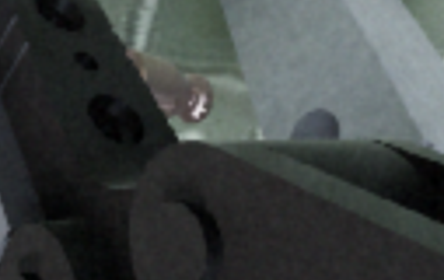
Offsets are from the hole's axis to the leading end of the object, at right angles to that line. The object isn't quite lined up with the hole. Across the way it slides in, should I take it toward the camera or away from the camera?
away

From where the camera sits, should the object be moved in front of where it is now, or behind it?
behind

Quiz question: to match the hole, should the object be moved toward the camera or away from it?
Away from it

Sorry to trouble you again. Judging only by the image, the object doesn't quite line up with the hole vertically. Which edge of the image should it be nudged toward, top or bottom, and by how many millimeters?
Top, 3.8 mm

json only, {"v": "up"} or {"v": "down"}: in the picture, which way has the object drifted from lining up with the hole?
{"v": "down"}

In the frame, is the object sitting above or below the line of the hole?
Below

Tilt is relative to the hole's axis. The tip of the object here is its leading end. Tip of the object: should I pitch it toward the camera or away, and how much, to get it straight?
Toward, 6°

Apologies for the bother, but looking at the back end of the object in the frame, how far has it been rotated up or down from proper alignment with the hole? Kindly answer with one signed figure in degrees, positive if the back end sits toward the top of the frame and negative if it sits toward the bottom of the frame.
-13°
